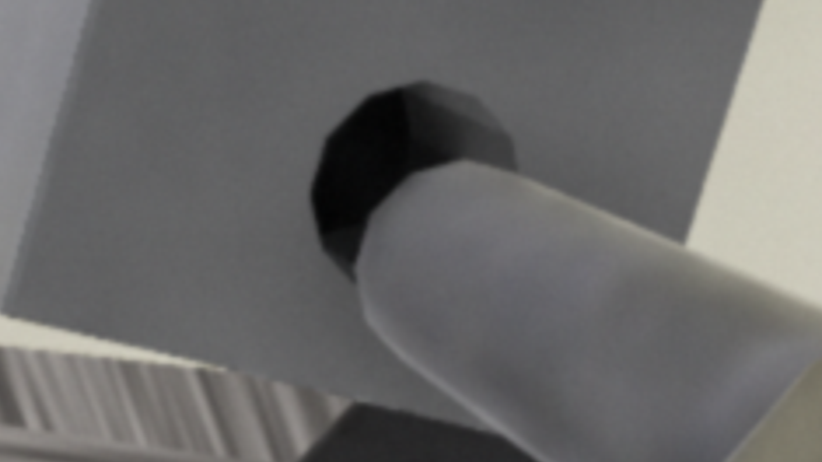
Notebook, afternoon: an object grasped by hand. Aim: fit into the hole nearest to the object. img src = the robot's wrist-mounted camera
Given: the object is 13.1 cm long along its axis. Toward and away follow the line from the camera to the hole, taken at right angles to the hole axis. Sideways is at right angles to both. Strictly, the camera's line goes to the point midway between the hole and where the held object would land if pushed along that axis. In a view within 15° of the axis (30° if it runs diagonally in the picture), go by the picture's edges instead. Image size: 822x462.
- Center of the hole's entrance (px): [417, 192]
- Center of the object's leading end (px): [451, 262]
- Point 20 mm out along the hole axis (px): [542, 260]
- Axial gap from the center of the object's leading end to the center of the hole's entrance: 22 mm
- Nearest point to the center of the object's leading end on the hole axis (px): [555, 267]
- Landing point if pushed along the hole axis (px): [324, 188]
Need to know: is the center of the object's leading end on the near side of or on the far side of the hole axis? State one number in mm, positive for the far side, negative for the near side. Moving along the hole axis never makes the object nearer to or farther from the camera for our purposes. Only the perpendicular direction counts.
-5
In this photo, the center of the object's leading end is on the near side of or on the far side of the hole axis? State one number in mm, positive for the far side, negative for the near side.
-5
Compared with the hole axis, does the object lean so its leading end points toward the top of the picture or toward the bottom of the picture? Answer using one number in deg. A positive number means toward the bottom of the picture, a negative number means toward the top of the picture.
0
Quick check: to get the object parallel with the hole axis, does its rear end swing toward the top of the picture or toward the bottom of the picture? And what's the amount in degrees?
0°
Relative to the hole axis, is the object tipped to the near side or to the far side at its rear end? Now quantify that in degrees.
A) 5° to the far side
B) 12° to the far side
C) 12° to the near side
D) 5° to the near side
D
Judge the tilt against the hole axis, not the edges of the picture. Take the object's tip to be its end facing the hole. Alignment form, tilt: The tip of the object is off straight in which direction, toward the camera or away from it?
The tip is off straight by 5° away from the camera.
